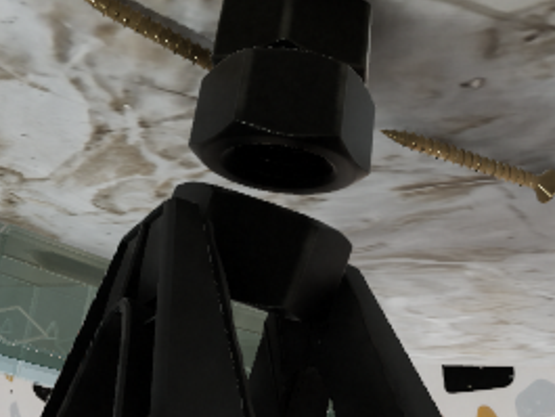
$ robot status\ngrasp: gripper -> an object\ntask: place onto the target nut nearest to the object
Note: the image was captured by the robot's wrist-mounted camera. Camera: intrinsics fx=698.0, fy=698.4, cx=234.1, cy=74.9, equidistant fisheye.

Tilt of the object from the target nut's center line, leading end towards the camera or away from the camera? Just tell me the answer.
Towards
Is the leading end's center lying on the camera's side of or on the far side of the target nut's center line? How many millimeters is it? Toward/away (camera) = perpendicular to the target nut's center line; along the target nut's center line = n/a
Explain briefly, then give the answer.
Leading end at (266, 208), target nut at (277, 168)
Gap along the axis ≈ 5.0 mm
Pushed straight on, it lands at (272, 172)
Its miss has a component of 4.2 px away from the camera
Scale that way ≈ 2.72 px/mm
Offset = 4.2 / 2.72 = 1.5 mm
Answer: Far side, 1.5 mm
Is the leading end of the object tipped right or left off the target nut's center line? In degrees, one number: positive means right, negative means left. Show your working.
Leading end at (266, 208)
10 mm back along its center line: (240, 282)
If it were straight, that would be at (254, 284)
The difference has a component of 14.7 px left
At about 8.07 px/mm, that's 14.7 / 8.07 = 1.8 mm
Its back end leans asin(1.8 / 10) = 10° that way, so its leading end points right
Answer: 10
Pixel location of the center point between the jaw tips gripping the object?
(242, 259)
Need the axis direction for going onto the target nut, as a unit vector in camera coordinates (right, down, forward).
[0.16, -0.87, 0.46]
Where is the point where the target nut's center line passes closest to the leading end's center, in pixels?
(272, 205)
